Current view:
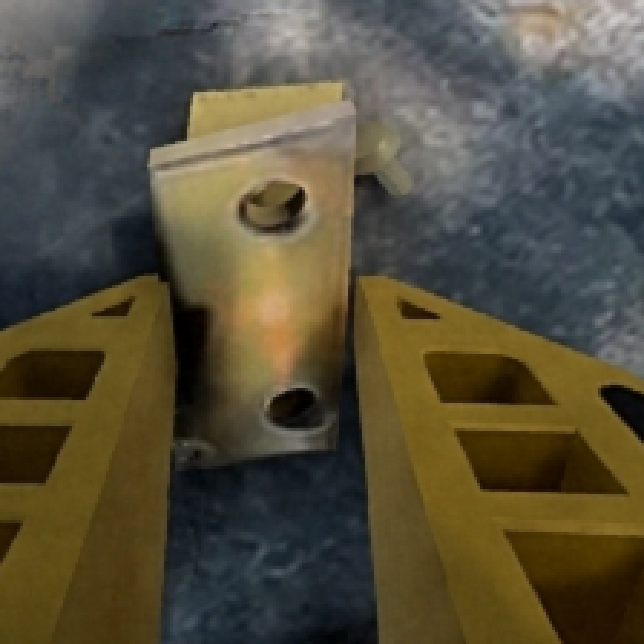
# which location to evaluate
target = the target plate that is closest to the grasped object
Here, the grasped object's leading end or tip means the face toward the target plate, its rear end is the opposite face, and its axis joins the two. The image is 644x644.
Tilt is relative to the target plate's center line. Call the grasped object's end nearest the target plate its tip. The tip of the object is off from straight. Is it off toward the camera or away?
toward
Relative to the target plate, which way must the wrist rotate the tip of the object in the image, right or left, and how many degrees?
Left, 5 degrees
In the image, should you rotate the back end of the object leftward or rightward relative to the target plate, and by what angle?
Rightward, 5°
